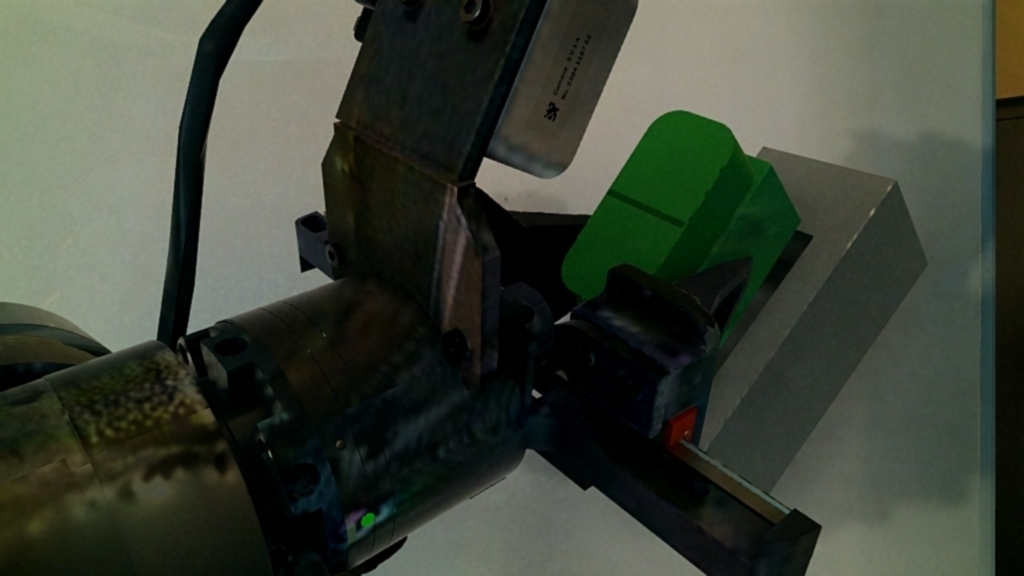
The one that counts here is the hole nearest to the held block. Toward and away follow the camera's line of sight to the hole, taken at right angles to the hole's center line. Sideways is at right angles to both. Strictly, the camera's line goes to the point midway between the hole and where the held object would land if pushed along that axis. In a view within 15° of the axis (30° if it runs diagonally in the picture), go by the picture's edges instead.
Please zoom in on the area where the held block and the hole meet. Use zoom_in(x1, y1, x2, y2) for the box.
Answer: zoom_in(510, 110, 960, 560)
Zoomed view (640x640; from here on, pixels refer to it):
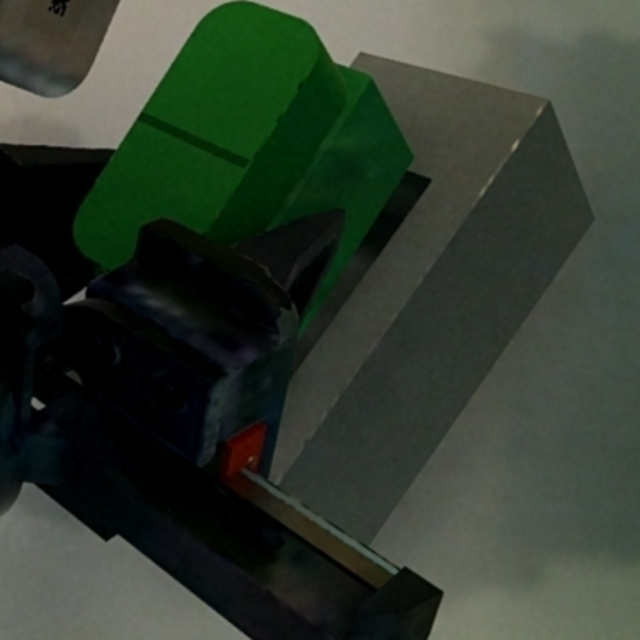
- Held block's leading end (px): (285, 244)
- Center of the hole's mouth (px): (300, 264)
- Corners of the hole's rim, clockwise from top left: (322, 141), (433, 179), (274, 401), (175, 343)
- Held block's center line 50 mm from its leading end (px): (204, 154)
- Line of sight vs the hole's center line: 38°
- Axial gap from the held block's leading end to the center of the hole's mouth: 8.9 mm
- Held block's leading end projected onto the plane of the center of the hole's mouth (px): (299, 263)
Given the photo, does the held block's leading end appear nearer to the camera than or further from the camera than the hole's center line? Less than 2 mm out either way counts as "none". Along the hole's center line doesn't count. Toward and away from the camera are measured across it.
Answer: none
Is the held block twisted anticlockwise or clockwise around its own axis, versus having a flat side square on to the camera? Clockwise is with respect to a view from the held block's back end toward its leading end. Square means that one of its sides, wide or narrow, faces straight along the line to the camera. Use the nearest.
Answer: Anticlockwise
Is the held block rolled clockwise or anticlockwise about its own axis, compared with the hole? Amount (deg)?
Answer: 0°
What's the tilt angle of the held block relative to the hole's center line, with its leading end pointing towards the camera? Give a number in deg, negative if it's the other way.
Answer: -11
